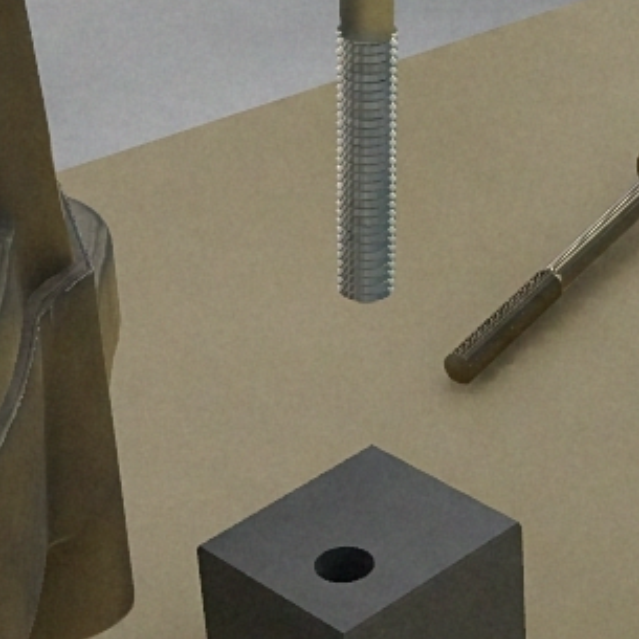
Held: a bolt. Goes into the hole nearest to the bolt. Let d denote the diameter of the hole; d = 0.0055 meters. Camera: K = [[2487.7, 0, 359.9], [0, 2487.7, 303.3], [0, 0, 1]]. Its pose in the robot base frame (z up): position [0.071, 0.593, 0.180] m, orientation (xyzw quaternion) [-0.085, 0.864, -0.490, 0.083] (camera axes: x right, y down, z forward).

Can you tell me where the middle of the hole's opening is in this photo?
[344, 564]
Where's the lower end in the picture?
[365, 293]
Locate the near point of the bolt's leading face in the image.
[367, 309]
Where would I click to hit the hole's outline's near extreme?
[345, 583]
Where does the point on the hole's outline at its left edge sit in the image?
[313, 566]
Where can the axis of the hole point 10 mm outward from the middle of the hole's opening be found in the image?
[337, 472]
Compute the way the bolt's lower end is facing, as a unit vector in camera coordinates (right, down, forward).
[0.00, 0.85, 0.53]
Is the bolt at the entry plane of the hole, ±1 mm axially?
No
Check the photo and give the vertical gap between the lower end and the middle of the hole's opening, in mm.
29.3 mm
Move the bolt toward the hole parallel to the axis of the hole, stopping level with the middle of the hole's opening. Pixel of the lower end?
[385, 577]
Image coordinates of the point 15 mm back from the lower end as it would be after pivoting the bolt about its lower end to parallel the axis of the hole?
[354, 131]
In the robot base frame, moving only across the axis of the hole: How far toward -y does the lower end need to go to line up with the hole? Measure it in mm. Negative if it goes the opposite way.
1.3
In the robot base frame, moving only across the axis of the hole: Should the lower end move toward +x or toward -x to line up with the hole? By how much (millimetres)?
+x, 4.1 mm
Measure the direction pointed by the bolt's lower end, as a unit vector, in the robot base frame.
[0.07, -0.01, -1.00]
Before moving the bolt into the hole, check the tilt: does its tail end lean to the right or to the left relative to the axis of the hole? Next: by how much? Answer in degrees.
Right, 4°
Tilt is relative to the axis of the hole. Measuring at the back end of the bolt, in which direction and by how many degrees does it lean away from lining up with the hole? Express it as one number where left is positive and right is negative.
-4°
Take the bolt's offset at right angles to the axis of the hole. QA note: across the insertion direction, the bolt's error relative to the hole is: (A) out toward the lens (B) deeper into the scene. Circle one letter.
A
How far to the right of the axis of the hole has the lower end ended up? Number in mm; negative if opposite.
3.6
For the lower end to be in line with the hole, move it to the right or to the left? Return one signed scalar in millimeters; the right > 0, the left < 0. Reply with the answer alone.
-3.6
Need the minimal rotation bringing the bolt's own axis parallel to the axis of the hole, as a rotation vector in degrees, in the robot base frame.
[1, 4, 0]
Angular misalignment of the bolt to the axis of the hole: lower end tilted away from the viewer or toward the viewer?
Away
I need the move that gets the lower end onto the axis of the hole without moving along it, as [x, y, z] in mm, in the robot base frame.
[4.1, -1.3, 0.0]
